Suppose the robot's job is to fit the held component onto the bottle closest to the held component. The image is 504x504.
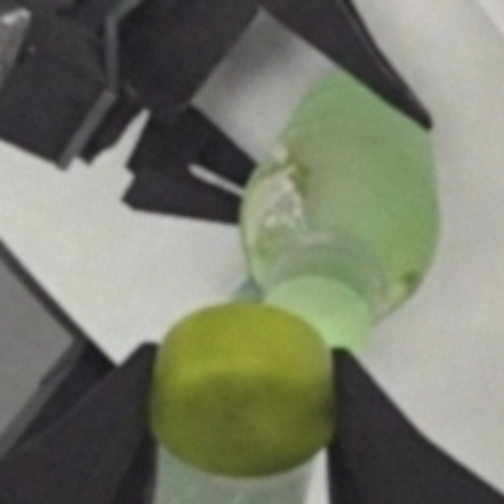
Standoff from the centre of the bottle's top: 35.8 mm
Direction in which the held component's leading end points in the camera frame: [0.02, -0.38, 0.92]
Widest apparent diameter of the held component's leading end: 176 px
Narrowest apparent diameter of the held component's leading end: 123 px
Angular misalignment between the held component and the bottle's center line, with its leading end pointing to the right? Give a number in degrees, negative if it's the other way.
-12
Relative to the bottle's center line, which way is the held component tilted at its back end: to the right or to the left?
Right
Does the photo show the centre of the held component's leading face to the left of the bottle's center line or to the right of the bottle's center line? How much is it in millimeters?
Left, 10.7 mm
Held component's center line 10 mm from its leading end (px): [242, 412]
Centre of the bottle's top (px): [315, 324]
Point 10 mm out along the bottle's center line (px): [309, 350]
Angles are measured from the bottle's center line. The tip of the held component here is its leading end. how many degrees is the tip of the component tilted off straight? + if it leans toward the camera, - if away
+4°
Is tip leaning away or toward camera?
toward
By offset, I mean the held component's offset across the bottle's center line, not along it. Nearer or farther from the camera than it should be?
nearer
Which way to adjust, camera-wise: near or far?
Far.
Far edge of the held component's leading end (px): [228, 424]
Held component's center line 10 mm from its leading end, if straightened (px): [229, 406]
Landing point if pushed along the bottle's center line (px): [281, 270]
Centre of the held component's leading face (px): [244, 369]
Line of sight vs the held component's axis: 45°
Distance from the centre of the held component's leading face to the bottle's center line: 15.6 mm
